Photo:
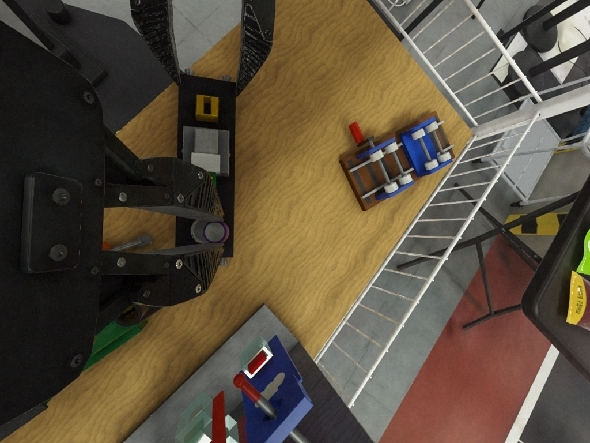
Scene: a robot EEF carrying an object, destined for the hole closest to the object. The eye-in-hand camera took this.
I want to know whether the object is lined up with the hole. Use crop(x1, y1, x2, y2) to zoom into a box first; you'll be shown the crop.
crop(170, 180, 270, 280)
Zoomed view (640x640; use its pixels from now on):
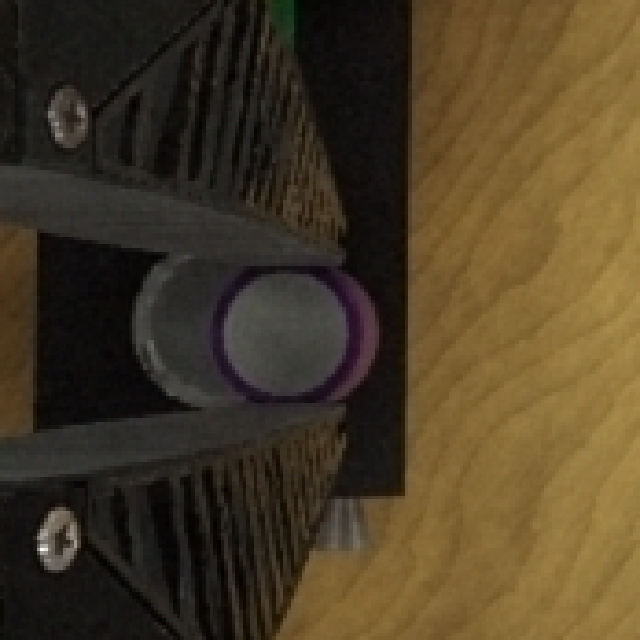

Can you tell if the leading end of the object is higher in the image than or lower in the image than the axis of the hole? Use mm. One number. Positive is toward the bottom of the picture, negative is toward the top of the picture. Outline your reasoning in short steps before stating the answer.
Leading end at [306, 334], hole at [225, 323]
Gap along the axis ≈ 15.8 mm
Pushed straight in, it lands at [305, 331]
Its miss has a component of 9.0 px toward the bottom of the picture
Scale that way ≈ 7.56 px/mm
Offset = 9.0 / 7.56 = 1.2 mm
Final answer: 1.2

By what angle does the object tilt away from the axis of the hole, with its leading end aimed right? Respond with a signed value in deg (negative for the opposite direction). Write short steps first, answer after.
Leading end at [306, 334]
10 mm back along its center line: [285, 333]
If it were straight, that would be at [307, 336]
The difference has a component of 21.8 px left
At about 8.75 px/mm, that's 21.8 / 8.75 = 2.5 mm
Its tail end leans asin(2.5 / 10) = 14° that way, so its leading end points right
Final answer: 14

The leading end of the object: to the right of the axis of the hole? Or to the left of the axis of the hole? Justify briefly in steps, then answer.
Leading end at [306, 334], hole at [225, 323]
Gap along the axis ≈ 15.8 mm
Pushed straight in, it lands at [305, 331]
Its miss has a component of 79.6 px right
Scale that way ≈ 7.88 px/mm
Offset = 79.6 / 7.88 = 10.1 mm
Final answer: right
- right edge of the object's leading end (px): [379, 333]
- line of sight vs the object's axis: 14°
